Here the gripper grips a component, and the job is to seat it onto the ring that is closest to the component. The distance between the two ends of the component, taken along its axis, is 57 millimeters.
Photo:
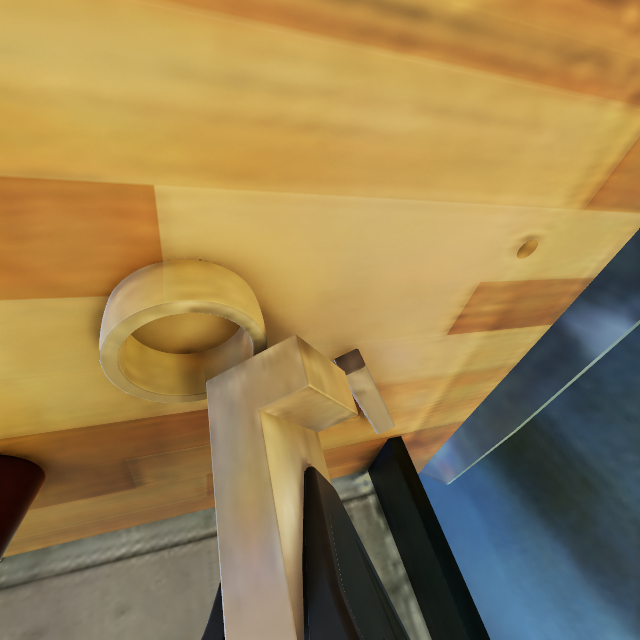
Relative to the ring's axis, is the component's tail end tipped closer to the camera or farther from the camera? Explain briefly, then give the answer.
If it were straight, the component would be seen about 56° from end-on
It's seen about 62° from end-on
Its tail end leans 62 - 56 = 6° farther from the camera, so its leading end points closer to the camera
Final answer: farther

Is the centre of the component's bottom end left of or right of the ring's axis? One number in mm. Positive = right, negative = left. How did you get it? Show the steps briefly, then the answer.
Leading end at [280, 375], ring at [190, 359]
Gap along the axis ≈ 3.8 mm
Pushed straight on, it lands at [277, 365]
Its miss has a component of 84.3 px right
Scale that way ≈ 3.72 px/mm
Offset = 84.3 / 3.72 = 22.7 mm
Final answer: +22.7

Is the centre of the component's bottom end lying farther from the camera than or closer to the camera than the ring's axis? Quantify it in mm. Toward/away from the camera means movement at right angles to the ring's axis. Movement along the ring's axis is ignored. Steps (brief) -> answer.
Leading end at [280, 375], ring at [190, 359]
Gap along the axis ≈ 3.8 mm
Pushed straight on, it lands at [277, 365]
Its miss has a component of 22.5 px farther from the camera
Scale that way ≈ 2.23 px/mm
Offset = 22.5 / 2.23 = 10.1 mm
Final answer: farther, 10.1 mm

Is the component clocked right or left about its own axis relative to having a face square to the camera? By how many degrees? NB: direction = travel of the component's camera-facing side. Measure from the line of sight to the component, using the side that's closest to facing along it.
left, 28 degrees

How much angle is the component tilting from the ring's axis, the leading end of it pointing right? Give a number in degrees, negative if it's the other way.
+2

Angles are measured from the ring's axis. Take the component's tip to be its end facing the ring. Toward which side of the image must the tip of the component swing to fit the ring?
Left

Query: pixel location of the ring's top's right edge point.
[268, 344]

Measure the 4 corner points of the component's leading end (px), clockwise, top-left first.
[204, 380], [295, 332], [344, 370], [268, 407]

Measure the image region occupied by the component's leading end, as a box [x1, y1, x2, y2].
[204, 332, 344, 407]

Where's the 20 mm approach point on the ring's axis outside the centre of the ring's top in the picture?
[195, 428]

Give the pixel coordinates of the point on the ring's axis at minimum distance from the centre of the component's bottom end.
[191, 370]

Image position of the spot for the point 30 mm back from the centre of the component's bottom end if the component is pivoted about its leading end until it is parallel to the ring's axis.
[308, 478]

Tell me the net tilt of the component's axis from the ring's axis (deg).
7 degrees
